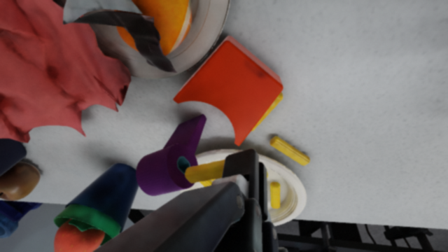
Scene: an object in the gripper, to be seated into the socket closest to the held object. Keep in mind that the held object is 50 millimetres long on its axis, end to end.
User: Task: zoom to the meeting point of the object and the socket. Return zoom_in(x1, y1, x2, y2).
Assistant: zoom_in(130, 130, 230, 230)
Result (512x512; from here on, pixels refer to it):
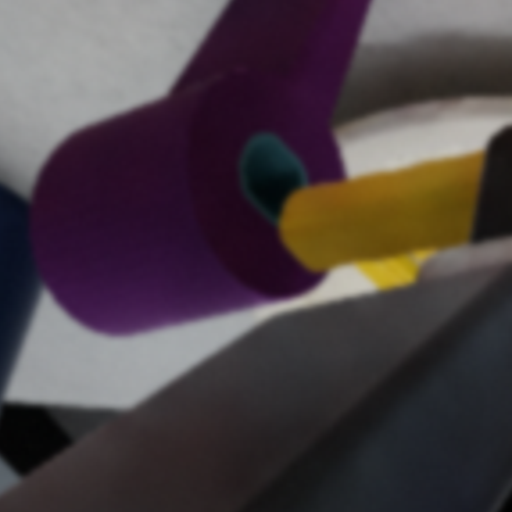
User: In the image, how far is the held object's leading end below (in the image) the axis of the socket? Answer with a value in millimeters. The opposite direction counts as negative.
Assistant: 9.0
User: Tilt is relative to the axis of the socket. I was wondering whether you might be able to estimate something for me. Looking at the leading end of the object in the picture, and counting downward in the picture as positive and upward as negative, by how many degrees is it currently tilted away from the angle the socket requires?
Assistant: -3°
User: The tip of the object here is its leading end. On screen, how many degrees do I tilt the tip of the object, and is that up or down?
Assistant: 3°, down
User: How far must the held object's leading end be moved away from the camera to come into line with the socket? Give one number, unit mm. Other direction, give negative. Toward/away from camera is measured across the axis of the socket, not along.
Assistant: 11.4
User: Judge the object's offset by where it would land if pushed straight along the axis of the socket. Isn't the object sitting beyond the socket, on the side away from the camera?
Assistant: No
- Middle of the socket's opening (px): [275, 179]
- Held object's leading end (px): [299, 232]
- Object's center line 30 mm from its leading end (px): [468, 198]
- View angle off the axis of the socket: 49°
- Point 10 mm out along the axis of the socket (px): [320, 166]
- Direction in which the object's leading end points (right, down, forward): [-0.86, 0.27, 0.44]
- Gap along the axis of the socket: 12.2 mm
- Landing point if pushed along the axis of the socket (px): [241, 247]
